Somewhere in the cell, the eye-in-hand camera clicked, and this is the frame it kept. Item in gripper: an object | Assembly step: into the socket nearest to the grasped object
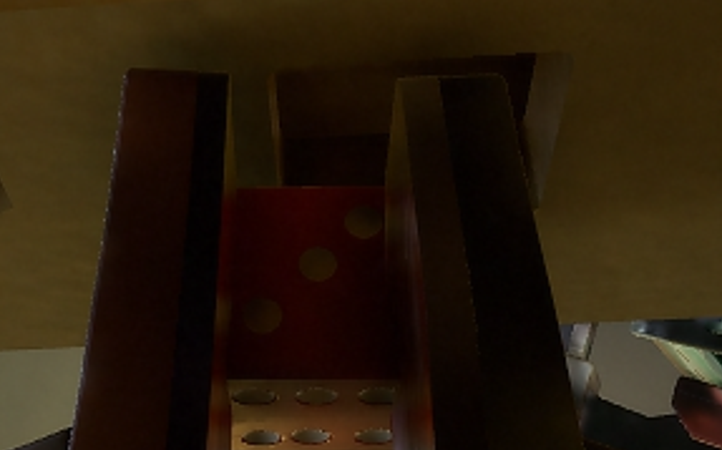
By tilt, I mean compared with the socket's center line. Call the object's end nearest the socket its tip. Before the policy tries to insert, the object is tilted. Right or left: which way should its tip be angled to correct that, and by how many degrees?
Left, 2 degrees
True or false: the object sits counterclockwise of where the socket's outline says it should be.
False.
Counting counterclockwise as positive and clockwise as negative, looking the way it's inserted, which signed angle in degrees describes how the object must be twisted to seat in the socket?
2°
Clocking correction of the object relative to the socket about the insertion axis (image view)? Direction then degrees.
CCW 2 deg
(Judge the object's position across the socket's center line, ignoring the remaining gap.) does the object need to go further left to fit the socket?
no
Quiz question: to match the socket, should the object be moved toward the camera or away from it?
Toward it
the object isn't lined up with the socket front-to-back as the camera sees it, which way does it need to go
forward, toward the camera
